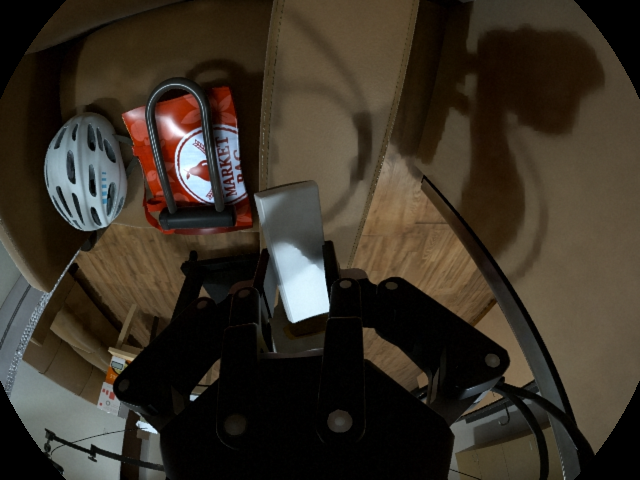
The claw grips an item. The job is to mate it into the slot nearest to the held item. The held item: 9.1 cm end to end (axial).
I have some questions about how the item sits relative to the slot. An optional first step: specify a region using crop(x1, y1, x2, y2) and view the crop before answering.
crop(210, 120, 440, 350)
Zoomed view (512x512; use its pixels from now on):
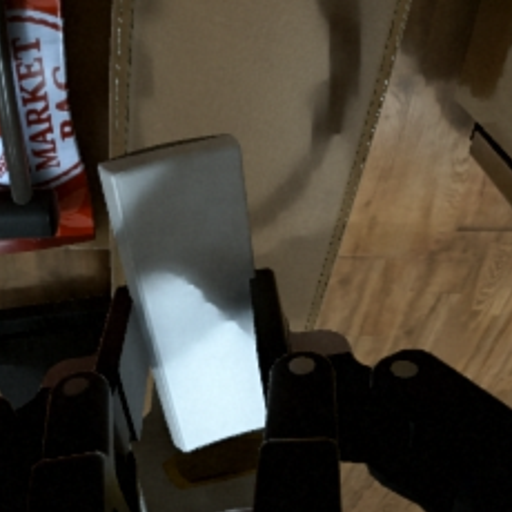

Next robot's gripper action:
Tilt the item's back end 15 degrees right and 6 degrees towards the camera, pivoting on its leading end. Move the item 3 mm right. Then guide it straight in.

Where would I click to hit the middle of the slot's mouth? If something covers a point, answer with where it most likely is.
(227, 457)

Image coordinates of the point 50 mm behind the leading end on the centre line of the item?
(197, 302)

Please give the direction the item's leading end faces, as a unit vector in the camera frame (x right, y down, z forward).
[0.11, 0.85, 0.52]

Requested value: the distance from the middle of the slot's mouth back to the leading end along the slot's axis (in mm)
17 mm

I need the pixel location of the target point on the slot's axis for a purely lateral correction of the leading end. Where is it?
(234, 430)
